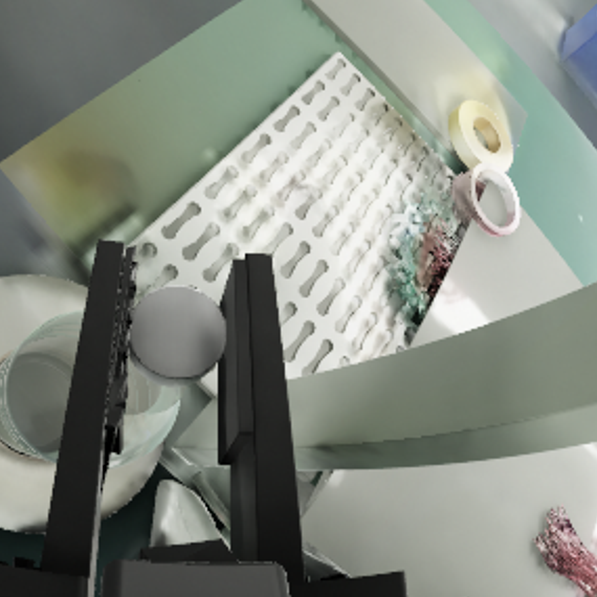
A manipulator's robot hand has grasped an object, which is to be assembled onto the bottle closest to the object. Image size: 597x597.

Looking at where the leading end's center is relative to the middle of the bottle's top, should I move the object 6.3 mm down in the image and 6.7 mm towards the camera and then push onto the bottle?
No. Tilt the object's rear end 9 degrees down in the image and 14 degrees away from the camera, pivoting on its leading end. Then make that move, and push it straight on.
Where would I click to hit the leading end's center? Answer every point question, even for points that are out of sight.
(173, 342)
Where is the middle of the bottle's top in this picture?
(150, 374)
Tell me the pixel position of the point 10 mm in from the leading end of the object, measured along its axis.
(176, 334)
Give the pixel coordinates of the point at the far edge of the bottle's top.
(185, 362)
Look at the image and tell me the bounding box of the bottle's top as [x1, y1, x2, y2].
[111, 336, 187, 413]
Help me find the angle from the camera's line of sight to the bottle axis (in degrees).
20 degrees
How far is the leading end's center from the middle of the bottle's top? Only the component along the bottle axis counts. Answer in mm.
7.2 mm
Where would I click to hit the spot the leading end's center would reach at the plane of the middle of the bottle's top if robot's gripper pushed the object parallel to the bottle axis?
(163, 346)
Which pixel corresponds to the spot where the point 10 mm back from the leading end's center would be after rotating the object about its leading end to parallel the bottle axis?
(187, 337)
